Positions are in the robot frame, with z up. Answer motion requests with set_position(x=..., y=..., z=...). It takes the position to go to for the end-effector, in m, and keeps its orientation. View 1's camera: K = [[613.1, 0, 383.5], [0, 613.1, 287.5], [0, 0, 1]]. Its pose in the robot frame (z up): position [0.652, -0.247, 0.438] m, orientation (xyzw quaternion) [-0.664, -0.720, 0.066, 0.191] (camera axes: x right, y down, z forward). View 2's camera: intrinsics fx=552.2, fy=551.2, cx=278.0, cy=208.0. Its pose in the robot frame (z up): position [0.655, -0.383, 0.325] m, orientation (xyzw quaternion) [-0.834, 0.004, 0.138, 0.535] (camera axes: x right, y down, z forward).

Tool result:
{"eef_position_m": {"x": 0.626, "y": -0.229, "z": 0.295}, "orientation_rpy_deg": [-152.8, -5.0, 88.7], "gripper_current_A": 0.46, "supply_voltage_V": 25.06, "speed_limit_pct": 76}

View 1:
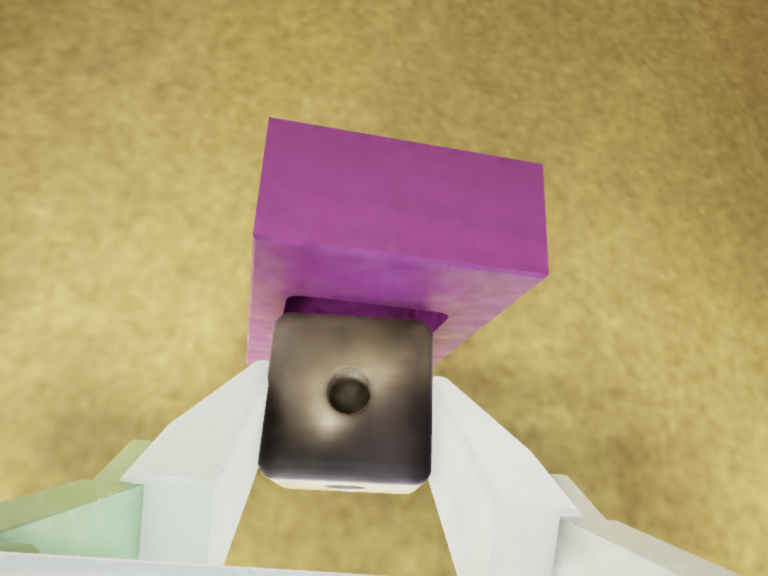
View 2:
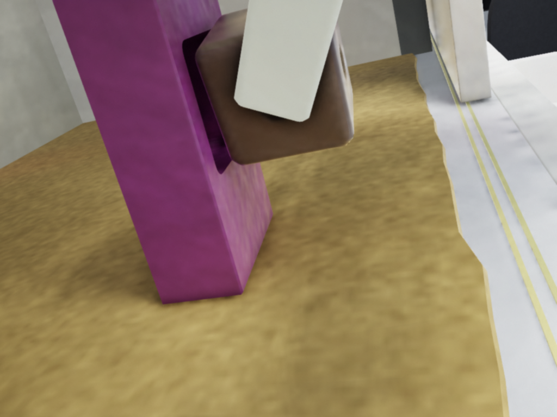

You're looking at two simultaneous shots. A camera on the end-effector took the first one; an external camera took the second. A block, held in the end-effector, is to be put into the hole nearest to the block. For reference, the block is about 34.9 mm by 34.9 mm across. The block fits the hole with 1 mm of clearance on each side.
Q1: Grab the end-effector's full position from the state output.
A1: {"x": 0.626, "y": -0.229, "z": 0.295}

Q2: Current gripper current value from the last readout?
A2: 0.46 A

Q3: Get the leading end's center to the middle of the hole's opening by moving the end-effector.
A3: set_position(x=0.624, y=-0.228, z=0.293)
